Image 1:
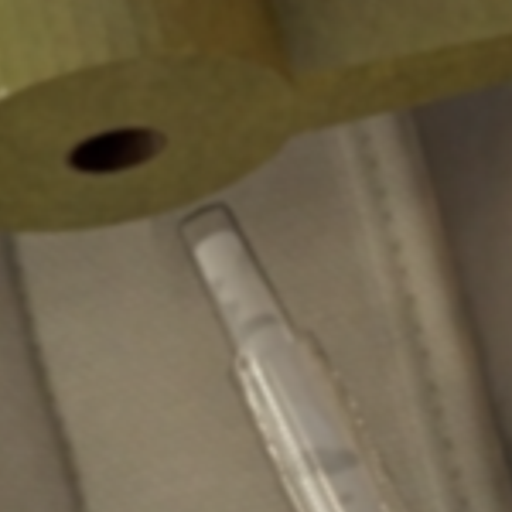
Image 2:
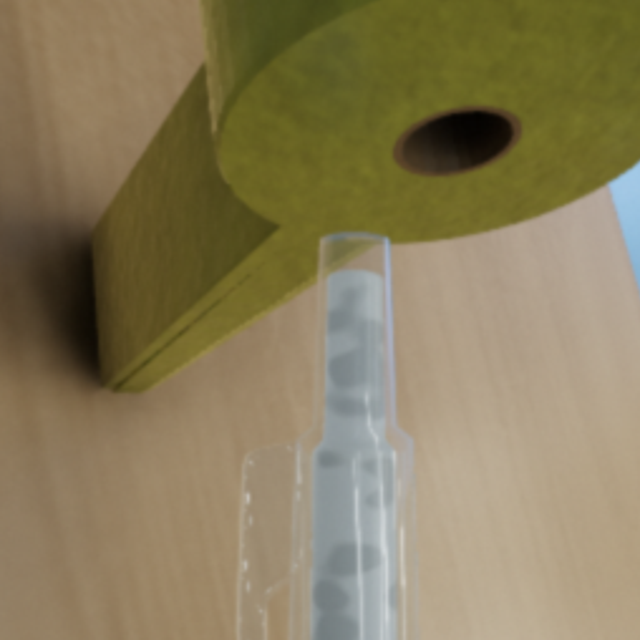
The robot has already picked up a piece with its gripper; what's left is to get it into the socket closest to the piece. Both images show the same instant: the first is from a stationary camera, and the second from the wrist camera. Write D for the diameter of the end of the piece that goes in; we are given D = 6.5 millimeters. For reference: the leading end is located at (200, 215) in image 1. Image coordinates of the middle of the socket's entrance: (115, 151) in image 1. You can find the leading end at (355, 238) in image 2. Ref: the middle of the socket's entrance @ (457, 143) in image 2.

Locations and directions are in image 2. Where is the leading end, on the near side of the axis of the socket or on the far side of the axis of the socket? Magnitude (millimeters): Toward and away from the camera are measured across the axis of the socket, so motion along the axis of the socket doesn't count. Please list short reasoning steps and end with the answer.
Image 2: leading end at (355, 238), socket at (457, 143)
Image 1: leading end at (200, 215), socket at (115, 151)
Let g be the gap along the axis, d the offset away from image 2's camera, and s the offset to the right in image 2
s ≈ -9.2 mm
In image 2 it looks 5.3 mm out along the axis: 0.87 g + 0.48 d + 0.04 s = 5.3
In image 1 it looks 8.1 mm out along the axis: 0.91 g - 0.28 d - 0.31 s = 8.1
Solving: g = 6.0 mm, d = 0.9 mm
So: far side, 0.9 mm
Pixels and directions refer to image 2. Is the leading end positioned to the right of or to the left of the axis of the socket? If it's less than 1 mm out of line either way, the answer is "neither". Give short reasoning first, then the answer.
Leading end at (355, 238), socket at (457, 143)
Gap along the axis ≈ 6.0 mm
Pushed straight in, it lands at (345, 170)
Its miss has a component of 115.0 px left
Scale that way ≈ 12.45 px/mm
Offset = 115.0 / 12.45 = 9.2 mm
So: left
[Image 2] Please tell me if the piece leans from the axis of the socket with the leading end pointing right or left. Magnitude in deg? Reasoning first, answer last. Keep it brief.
Leading end at (355, 238)
30 mm back along its center line: (355, 622)
If it were straight, that would be at (412, 625)
The difference has a component of 62.2 px left
At about 13.48 px/mm, that's 62.2 / 13.48 = 4.6 mm
Its tail end leans asin(4.6 / 30) = 9° that way, so its leading end points right
So: right, 9°
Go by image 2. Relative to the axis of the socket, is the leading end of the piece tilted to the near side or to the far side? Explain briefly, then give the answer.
If it were straight, the piece would be seen about 66° from end-on
It's seen about 75° from end-on
Its tail end leans 75 - 66 = 9° to the far side, so its leading end points to the near side
So: near side
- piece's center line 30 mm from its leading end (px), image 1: (333, 481)
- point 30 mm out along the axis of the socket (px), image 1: (184, 441)
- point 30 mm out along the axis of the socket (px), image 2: (526, 520)
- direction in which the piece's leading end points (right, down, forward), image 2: [0.00, -1.00, 0.09]
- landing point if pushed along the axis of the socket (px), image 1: (187, 161)
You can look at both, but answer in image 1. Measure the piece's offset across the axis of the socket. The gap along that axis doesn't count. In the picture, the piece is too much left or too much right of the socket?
Too much right
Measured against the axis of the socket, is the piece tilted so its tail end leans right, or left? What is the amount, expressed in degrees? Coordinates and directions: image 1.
right, 12°
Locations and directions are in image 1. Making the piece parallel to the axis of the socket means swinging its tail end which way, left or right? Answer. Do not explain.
left
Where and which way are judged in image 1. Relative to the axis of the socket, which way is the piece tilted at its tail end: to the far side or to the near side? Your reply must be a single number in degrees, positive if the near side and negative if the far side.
-2
